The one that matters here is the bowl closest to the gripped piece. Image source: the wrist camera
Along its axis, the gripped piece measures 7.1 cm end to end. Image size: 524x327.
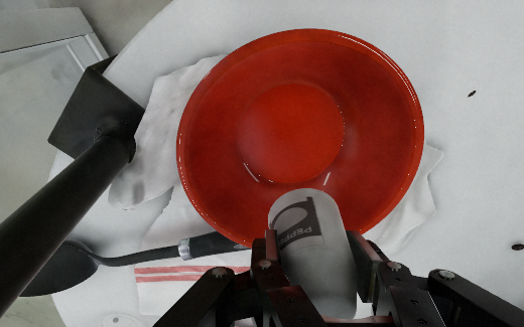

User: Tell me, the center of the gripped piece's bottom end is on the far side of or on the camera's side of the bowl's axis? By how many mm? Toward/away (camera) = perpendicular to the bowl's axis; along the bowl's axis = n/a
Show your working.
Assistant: Leading end at [303, 218], bowl at [297, 168]
Gap along the axis ≈ 30.2 mm
Pushed straight in, it lands at [298, 192]
Its miss has a component of 23.8 px away from the camera
Scale that way ≈ 1.23 px/mm
Offset = 23.8 / 1.23 = 19.3 mm
So: Far side, 19.3 mm
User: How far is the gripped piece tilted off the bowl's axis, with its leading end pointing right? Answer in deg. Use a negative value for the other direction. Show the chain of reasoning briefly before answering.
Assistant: Leading end at [303, 218]
50 mm back along its center line: [316, 279]
If it were straight, that would be at [315, 280]
The difference has a component of 1.3 px right
At about 2.07 px/mm, that's 1.3 / 2.07 = 0.6 mm
Its rear end leans asin(0.6 / 50) = 1° that way, so its leading end points left
So: -1
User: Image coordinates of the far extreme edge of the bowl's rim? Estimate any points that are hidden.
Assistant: [314, 248]
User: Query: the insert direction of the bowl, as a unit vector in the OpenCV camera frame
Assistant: [0.00, -0.56, 0.83]
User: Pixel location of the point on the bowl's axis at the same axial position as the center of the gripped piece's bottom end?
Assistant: [303, 192]
